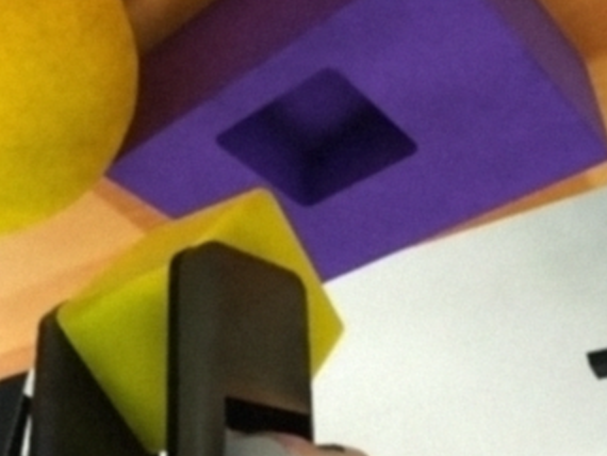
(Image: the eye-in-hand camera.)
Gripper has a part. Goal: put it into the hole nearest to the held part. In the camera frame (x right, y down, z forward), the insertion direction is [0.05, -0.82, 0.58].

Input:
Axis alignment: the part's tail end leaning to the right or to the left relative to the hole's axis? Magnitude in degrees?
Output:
24° left

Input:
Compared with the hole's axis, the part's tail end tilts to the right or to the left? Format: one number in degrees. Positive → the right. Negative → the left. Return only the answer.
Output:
-24

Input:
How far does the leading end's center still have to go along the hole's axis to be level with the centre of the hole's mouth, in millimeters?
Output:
34 mm

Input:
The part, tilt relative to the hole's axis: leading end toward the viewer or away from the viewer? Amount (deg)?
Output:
23° away

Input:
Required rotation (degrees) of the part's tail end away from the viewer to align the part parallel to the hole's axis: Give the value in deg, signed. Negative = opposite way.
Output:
23

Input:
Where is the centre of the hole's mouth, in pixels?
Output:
(316, 144)

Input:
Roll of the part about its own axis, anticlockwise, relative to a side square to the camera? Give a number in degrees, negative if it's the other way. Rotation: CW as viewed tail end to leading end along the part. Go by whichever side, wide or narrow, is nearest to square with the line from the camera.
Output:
-24

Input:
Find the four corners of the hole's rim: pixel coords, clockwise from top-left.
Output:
(210, 139), (330, 63), (422, 149), (305, 209)

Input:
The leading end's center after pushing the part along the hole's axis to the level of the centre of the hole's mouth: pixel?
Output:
(250, 134)

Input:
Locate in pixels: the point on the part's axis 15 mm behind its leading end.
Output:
(204, 324)

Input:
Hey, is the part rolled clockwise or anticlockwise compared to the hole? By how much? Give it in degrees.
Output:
4° clockwise

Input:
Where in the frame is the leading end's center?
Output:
(245, 277)

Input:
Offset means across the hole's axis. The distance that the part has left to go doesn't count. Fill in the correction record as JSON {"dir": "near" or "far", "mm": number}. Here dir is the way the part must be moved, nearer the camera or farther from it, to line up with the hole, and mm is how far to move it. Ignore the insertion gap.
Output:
{"dir": "far", "mm": 3}

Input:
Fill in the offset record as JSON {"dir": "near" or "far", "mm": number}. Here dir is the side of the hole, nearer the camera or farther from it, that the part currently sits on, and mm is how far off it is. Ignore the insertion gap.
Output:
{"dir": "near", "mm": 3}

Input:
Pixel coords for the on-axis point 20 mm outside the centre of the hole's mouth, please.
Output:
(319, 223)
